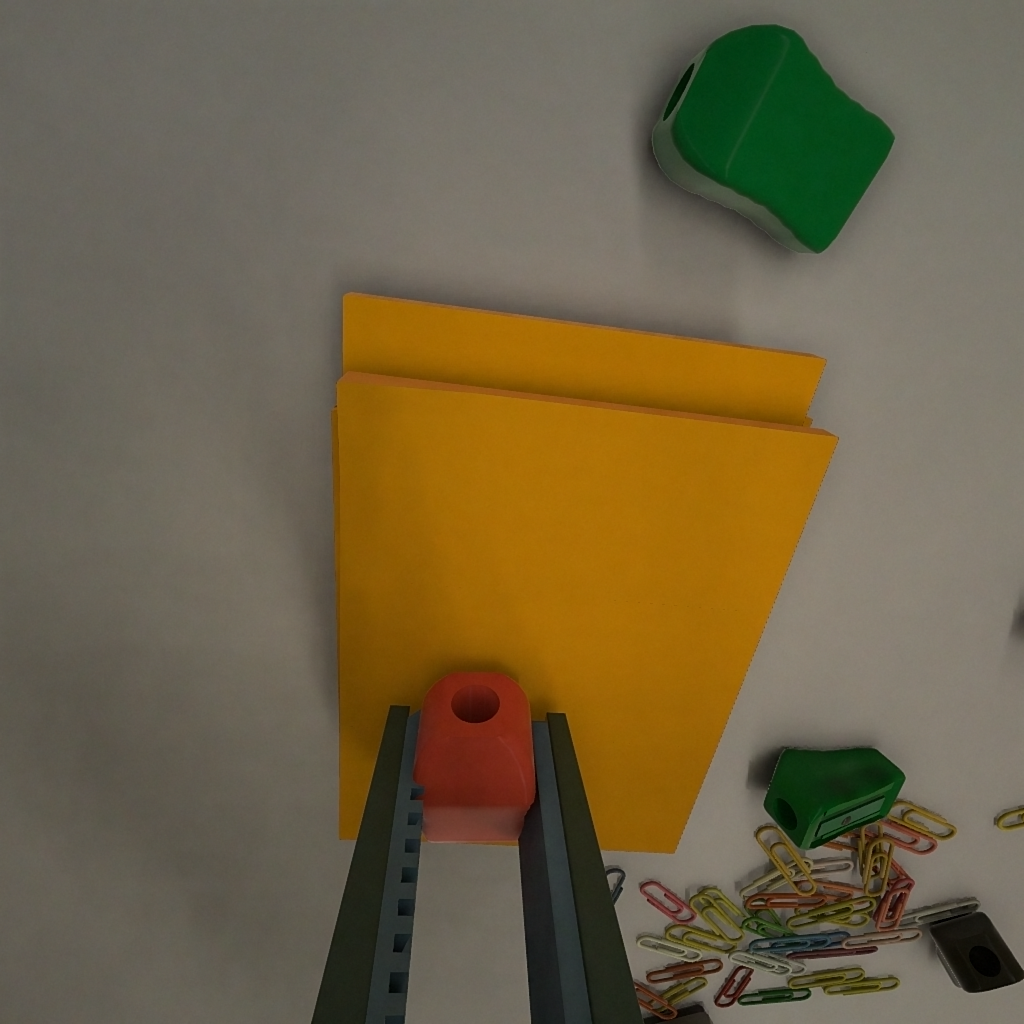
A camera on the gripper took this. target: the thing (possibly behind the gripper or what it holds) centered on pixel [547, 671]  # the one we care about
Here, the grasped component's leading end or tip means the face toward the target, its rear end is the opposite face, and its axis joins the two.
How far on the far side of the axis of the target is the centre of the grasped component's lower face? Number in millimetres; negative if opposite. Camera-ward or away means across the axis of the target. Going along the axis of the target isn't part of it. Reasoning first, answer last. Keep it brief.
Leading end at (476, 738), target at (547, 671)
Gap along the axis ≈ 3.6 mm
Pushed straight on, it lands at (476, 723)
Its miss has a component of 47.9 px to the far side
Scale that way ≈ 3.97 px/mm
Offset = 47.9 / 3.97 = 12.1 mm
So: 12.1

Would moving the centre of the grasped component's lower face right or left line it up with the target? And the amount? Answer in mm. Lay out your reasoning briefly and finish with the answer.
Leading end at (476, 738), target at (547, 671)
Gap along the axis ≈ 3.6 mm
Pushed straight on, it lands at (476, 723)
Its miss has a component of 73.3 px left
Scale that way ≈ 5.25 px/mm
Offset = 73.3 / 5.25 = 14.0 mm
So: right, 14.0 mm

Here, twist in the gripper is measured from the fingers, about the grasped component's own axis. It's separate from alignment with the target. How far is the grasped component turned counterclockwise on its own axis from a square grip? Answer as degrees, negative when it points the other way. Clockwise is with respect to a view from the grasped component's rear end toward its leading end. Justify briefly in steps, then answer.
Across its leading end, its midline runs from (424, 738) to (526, 738)
Square in the fingers, that would run from (424, 735) to (526, 741)
So it's rolled about 5° counterclockwise
So: 5

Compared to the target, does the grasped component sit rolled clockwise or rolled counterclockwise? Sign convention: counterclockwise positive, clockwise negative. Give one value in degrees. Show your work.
Across its leading end, its midline runs from (424, 738) to (526, 738)
Matched to the target, that would run from (424, 735) to (526, 741)
So it's rolled about 6° counterclockwise
So: 6

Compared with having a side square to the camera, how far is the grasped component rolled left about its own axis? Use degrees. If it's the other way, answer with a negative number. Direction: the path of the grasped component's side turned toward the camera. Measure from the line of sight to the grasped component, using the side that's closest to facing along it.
1

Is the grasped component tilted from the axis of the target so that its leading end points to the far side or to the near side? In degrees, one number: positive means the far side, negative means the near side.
-4

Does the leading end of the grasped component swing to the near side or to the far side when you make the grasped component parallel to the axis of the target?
far side

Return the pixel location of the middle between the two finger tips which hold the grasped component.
(473, 760)

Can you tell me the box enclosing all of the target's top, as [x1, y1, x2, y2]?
[338, 389, 823, 852]

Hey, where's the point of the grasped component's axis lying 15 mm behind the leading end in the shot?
(473, 814)
